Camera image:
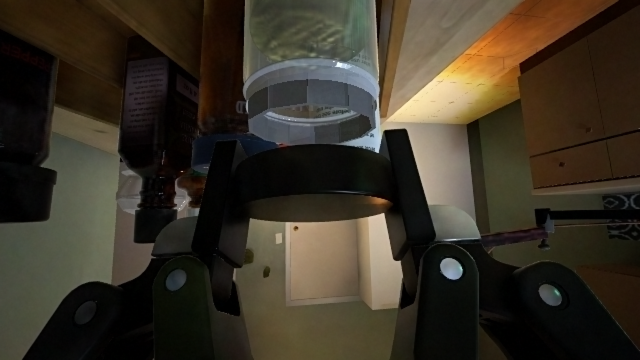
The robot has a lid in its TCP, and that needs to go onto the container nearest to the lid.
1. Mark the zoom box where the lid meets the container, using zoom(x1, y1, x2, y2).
zoom(170, 0, 440, 270)
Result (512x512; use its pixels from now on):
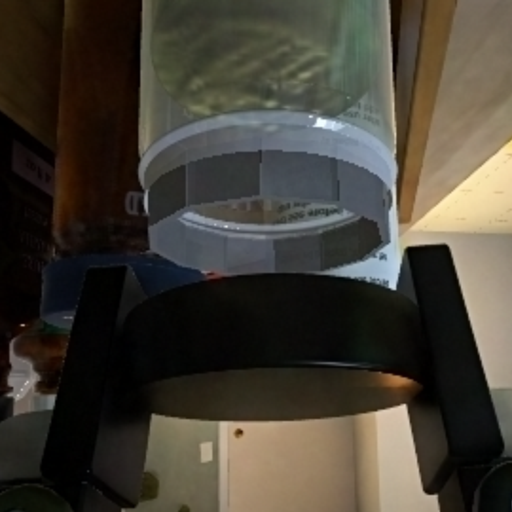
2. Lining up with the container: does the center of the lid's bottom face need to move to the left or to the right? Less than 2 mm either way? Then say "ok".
ok
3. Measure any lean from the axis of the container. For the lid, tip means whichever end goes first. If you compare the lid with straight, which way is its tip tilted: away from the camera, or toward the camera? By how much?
Away from the camera, 9 degrees
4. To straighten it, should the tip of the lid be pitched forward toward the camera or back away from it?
The tip should be pitched forward toward the camera.
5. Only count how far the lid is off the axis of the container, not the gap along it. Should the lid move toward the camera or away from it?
away
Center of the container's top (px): x=269, y=246
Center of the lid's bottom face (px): x=273, y=331
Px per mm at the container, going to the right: 5.4
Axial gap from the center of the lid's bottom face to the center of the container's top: 16.5 mm
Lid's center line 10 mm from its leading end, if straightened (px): x=274, y=388
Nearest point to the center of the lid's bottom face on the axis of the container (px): x=271, y=333
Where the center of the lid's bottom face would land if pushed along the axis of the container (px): x=272, y=242
